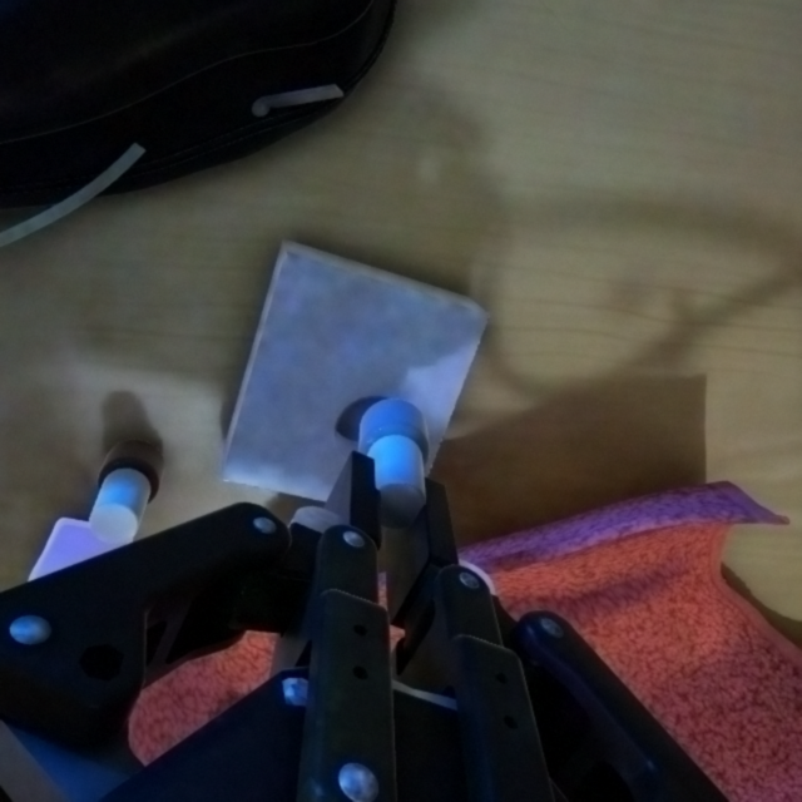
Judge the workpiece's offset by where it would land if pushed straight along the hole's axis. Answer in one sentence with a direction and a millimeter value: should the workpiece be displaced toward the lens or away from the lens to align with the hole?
It should be displaced 9.9 mm away from the lens.

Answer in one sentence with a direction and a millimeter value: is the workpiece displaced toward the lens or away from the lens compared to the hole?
It is displaced 9.9 mm toward the lens.

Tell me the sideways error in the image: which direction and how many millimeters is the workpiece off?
Right, 6.5 mm

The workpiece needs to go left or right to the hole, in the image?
Left

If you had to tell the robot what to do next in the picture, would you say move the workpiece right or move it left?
I'd say move it left.

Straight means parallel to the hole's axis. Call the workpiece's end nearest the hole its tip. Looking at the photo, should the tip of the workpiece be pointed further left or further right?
It should be pointed further left.

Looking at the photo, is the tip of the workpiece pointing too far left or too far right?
It's pointing too far right.

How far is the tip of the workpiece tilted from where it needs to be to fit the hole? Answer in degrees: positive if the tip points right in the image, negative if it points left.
+10°
